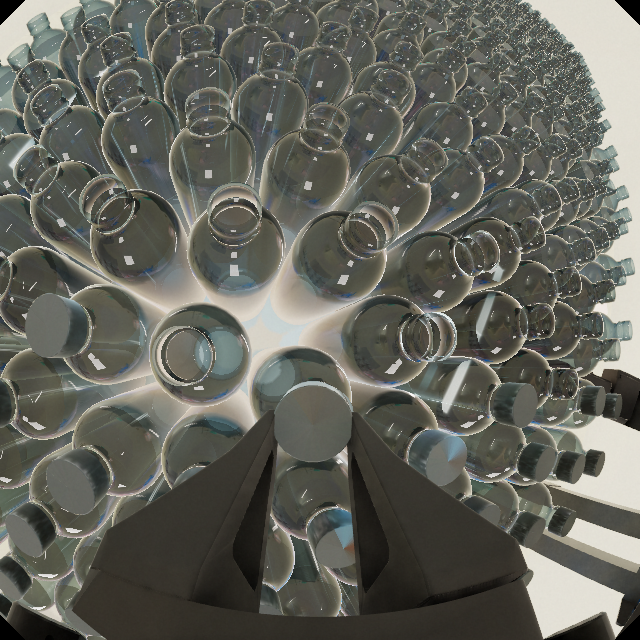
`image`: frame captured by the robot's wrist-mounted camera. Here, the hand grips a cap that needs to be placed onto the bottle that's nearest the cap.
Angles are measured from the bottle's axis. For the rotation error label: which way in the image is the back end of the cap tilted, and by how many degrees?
Left, 13°
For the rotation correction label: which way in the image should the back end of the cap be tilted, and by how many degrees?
Right, 13°
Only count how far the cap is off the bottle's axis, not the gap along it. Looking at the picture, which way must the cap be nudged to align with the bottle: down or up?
Down
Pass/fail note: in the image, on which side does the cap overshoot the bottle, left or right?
Left
